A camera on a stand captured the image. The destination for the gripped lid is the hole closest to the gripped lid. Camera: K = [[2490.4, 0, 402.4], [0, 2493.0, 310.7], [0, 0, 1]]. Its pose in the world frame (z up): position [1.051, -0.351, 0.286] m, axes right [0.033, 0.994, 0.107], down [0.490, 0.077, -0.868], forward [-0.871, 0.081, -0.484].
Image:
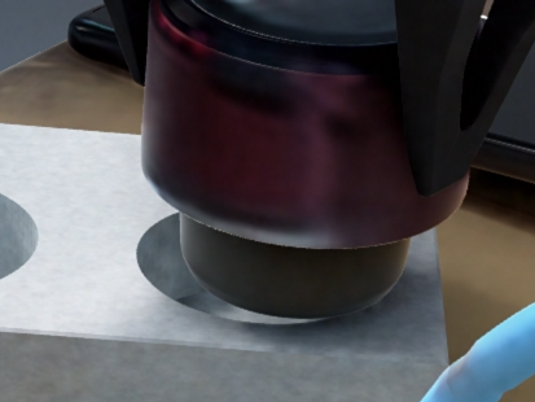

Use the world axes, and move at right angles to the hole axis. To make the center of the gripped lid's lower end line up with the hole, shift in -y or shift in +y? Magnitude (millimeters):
-y, 6.5 mm

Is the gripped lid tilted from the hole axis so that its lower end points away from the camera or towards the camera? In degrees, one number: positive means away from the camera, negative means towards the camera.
0.8

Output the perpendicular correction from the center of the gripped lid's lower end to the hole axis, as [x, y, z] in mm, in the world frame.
[-7.9, -6.5, 0.0]

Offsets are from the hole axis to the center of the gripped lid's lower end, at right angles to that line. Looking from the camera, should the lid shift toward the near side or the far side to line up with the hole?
Far side

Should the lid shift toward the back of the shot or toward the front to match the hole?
Toward the back

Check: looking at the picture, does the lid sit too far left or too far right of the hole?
Too far right

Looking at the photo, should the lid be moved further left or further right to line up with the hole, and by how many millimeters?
Further left, 6.7 mm

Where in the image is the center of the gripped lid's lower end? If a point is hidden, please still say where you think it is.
[292, 267]

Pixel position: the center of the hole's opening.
[261, 260]

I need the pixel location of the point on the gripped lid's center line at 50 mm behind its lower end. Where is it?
[310, 54]

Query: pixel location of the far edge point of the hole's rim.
[267, 203]

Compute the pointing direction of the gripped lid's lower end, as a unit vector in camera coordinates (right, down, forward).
[-0.10, 0.86, 0.50]

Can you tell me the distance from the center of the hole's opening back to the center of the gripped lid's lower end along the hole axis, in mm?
3.1 mm

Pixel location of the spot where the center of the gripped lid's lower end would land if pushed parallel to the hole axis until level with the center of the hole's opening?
[290, 280]

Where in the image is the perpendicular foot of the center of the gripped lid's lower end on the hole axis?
[262, 247]
